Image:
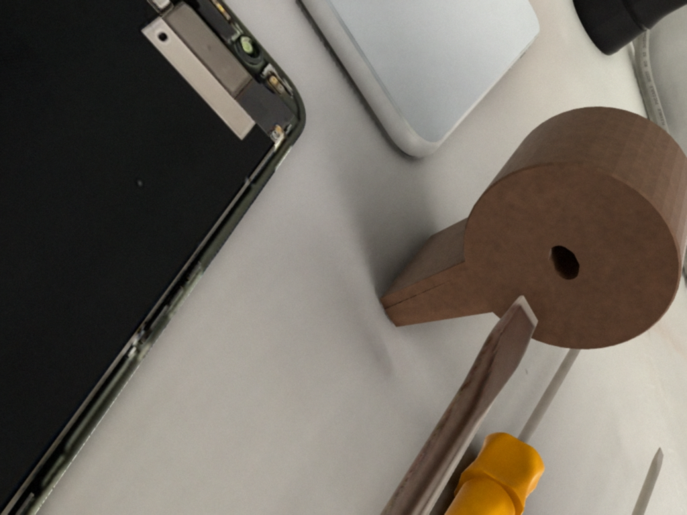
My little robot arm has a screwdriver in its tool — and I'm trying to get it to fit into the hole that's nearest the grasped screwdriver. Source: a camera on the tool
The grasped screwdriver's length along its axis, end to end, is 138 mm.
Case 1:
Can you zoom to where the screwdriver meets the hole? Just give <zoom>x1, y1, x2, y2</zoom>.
<zoom>360, 110, 680, 430</zoom>
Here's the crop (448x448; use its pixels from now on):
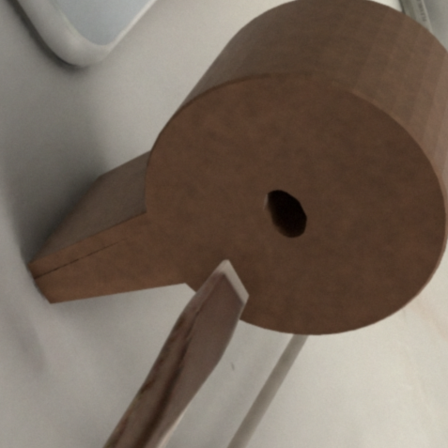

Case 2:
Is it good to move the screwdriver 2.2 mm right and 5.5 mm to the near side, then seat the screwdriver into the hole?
Not yet. That move goes the wrong way. Swing the screwdriver's back end 3.9° right and 11.1° to the near side, pivoting on its leading end. Move the screwdriver 2.2 mm right and 5.5 mm to the far side. Then guide it straight in.
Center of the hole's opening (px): [284, 214]
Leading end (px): [236, 278]
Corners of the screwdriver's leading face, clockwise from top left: [221, 259], [228, 258], [250, 296], [243, 297]
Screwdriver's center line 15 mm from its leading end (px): [186, 360]
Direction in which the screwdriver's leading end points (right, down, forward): [0.54, -0.58, 0.61]
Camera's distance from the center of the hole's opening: 15.0 cm
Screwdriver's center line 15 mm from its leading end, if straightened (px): [201, 348]
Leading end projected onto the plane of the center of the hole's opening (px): [284, 178]
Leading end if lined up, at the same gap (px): [237, 317]
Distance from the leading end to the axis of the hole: 5.9 mm
